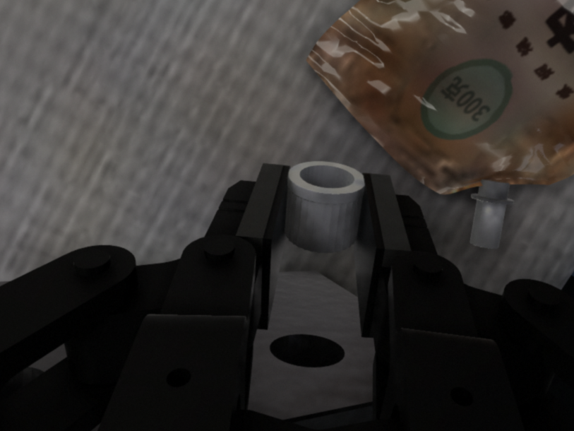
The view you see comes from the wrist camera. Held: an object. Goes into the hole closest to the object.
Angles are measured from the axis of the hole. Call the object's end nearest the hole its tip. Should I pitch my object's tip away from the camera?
No.
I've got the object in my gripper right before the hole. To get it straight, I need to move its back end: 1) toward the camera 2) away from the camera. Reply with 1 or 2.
2
